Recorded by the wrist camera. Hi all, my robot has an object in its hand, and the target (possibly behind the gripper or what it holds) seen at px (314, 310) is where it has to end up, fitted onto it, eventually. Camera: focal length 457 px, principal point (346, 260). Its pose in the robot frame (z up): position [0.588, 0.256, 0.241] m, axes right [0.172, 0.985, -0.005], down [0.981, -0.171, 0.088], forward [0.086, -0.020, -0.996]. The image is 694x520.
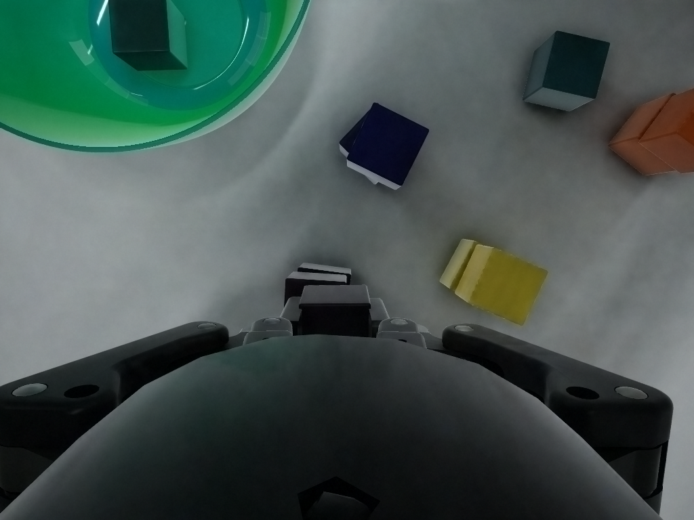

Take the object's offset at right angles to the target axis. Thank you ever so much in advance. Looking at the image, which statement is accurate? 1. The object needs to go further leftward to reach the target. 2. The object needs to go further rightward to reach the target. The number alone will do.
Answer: 1
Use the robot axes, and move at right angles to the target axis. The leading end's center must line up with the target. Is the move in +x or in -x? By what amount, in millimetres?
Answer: -x, 2.6 mm
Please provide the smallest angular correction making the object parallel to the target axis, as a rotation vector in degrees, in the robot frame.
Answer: [0, -7, 0]
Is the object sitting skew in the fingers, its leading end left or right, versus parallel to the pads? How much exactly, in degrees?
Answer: Right, 0.2°
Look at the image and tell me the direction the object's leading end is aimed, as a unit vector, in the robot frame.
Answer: [-0.13, 0.00, -0.99]
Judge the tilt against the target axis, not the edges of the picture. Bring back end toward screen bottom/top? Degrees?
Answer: Toward screen top, 7.3°
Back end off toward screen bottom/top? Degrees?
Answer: Toward screen bottom, 7.3°
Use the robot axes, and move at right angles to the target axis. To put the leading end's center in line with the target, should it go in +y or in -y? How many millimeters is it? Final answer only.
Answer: -y, 8.9 mm
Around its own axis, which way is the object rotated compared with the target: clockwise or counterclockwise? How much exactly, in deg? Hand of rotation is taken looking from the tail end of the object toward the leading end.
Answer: Counterclockwise, 3.8°
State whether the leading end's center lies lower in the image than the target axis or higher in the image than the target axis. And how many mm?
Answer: Lower, 1.1 mm
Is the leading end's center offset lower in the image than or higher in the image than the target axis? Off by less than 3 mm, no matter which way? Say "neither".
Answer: neither
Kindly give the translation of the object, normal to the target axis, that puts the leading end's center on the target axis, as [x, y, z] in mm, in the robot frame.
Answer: [-2.6, -8.9, 0.0]
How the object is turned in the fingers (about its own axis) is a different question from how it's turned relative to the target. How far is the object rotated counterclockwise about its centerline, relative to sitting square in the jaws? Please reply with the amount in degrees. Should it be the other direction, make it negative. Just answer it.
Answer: 1.1
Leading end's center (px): (335, 314)
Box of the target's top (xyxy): [281, 277, 346, 342]
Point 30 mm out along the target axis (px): (307, 327)
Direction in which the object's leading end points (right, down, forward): [-0.02, -0.21, 0.98]
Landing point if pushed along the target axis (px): (336, 312)
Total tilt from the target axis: 7.4°
